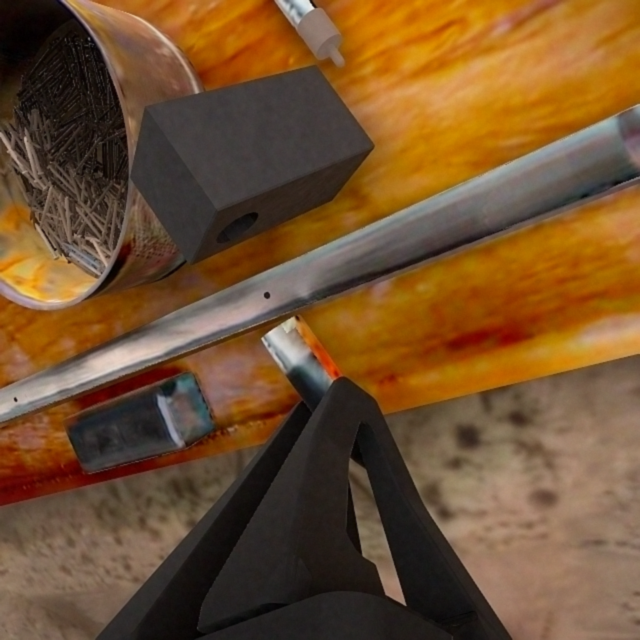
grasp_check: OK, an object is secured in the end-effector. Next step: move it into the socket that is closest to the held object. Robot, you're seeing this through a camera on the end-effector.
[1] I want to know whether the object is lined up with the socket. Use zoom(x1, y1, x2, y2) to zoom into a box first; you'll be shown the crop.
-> zoom(160, 150, 470, 460)
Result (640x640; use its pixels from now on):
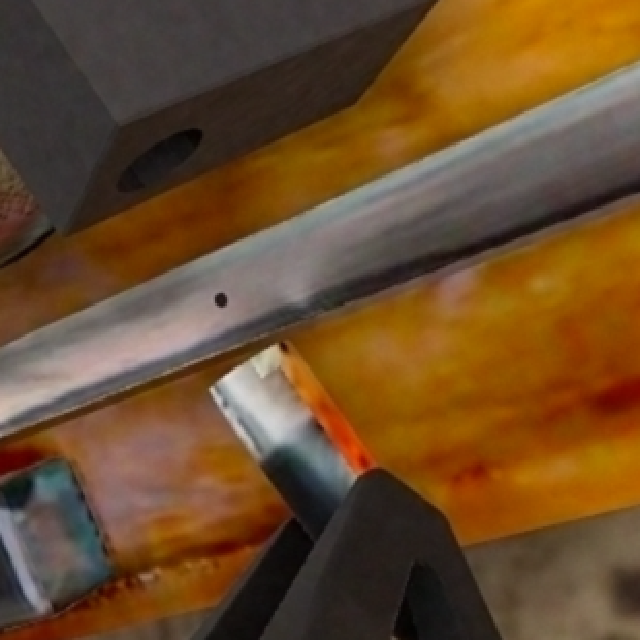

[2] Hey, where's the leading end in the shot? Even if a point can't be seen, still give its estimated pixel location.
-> (247, 363)

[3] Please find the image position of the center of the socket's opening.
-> (160, 161)

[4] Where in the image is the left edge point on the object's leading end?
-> (207, 391)

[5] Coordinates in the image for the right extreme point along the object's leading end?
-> (287, 336)

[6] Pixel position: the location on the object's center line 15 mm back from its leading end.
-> (308, 452)

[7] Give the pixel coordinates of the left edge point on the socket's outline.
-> (116, 190)

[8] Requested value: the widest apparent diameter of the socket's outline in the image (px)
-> 103 px

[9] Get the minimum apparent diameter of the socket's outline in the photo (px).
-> 31 px

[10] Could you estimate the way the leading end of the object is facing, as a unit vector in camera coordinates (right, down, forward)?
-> [-0.57, -0.82, 0.08]

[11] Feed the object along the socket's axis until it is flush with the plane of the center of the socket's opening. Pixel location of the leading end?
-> (129, 193)

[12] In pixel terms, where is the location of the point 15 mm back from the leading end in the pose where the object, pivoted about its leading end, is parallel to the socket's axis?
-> (308, 452)

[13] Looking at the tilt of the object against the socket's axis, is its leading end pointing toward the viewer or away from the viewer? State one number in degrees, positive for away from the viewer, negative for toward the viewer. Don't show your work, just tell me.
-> 1

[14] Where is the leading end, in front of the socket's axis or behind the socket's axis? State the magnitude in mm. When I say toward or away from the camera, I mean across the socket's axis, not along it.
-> behind, 4.5 mm

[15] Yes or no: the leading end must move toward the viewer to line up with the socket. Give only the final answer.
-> yes

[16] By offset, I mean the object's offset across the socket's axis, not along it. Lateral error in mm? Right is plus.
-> -6.1 mm

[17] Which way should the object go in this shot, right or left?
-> It should go right.
